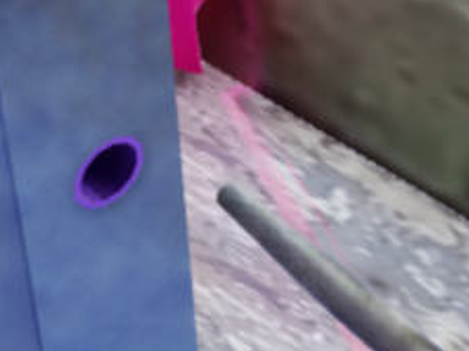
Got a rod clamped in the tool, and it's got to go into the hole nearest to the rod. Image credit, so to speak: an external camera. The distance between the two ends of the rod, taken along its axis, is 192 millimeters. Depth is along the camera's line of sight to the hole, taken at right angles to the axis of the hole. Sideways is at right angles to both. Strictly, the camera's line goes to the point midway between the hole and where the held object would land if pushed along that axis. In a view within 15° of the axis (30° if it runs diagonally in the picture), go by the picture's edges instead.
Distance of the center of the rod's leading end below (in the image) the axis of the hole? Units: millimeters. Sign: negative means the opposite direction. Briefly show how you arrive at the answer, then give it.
Leading end at (221, 190), hole at (108, 172)
Gap along the axis ≈ 14.4 mm
Pushed straight in, it lands at (139, 118)
Its miss has a component of 60.2 px toward the top of the picture
Scale that way ≈ 8.82 px/mm
Offset = 60.2 / 8.82 = 6.8 mm
So: -6.8
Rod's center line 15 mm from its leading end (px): (316, 272)
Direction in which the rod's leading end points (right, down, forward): [-0.52, -0.50, 0.69]
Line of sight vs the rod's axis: 57 degrees
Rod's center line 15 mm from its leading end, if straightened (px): (316, 272)
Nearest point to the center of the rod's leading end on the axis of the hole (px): (189, 245)
